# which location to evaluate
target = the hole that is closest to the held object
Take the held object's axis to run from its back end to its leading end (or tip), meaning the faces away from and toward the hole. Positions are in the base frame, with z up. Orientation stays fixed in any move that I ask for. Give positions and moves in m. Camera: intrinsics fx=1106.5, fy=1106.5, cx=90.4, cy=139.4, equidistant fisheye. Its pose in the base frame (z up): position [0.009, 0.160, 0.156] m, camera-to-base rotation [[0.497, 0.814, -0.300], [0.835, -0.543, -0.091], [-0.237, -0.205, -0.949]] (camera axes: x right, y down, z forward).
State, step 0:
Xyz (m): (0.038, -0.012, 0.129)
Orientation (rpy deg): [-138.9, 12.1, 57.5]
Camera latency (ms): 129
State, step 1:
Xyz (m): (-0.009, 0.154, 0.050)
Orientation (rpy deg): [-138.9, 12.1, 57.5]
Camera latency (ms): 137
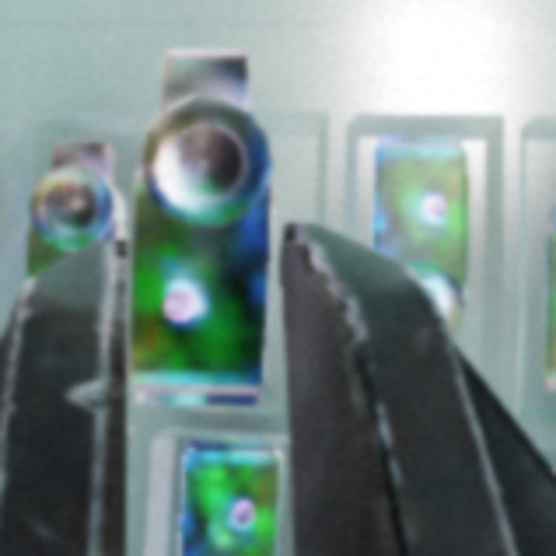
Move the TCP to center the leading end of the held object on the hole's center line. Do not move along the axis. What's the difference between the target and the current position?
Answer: (0.000, 0.000, 0.000)
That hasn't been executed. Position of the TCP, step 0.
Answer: (0.038, -0.012, 0.129)
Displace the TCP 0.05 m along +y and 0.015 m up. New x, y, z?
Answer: (-0.009, 0.204, 0.065)
